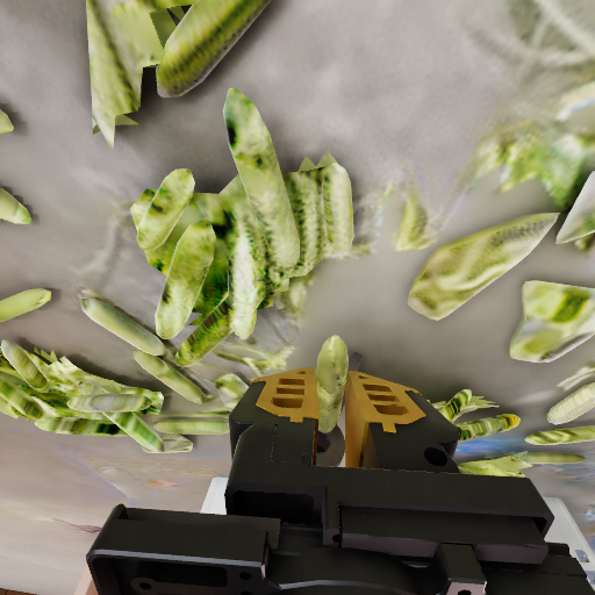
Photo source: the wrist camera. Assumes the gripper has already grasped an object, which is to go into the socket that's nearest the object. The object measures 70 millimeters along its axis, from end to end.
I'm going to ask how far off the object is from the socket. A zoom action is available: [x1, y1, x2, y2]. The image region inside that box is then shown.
[260, 360, 380, 480]
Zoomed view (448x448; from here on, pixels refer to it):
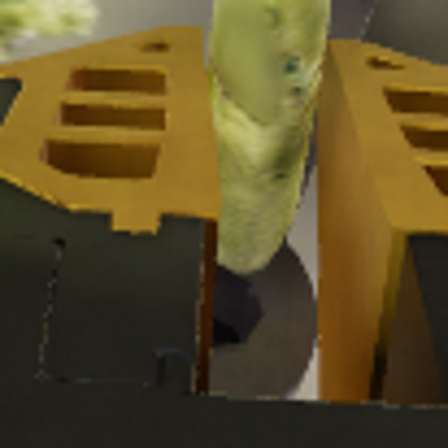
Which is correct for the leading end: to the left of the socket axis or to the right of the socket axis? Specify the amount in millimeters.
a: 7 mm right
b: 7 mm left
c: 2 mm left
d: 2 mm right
d
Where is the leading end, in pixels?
(238, 267)
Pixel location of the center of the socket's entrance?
(211, 304)
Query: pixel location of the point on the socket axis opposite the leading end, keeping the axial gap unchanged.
(212, 300)
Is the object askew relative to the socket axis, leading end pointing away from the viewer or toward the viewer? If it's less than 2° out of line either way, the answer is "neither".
toward
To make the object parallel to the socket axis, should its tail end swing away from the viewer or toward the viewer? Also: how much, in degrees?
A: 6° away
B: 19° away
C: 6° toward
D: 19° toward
C
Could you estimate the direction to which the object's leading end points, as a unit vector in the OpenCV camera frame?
[-0.03, 0.81, 0.59]
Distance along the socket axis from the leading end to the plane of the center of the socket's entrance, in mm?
1 mm
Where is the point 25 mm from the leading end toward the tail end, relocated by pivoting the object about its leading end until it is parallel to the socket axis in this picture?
(264, 181)
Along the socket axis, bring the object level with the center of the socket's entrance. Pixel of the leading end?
(236, 272)
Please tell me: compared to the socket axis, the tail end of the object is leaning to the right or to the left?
left
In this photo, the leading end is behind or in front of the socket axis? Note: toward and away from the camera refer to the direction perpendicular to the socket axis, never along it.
behind
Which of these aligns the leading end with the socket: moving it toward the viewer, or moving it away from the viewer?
toward
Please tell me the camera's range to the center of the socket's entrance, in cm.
19.5 cm
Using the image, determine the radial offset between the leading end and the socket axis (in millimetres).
6
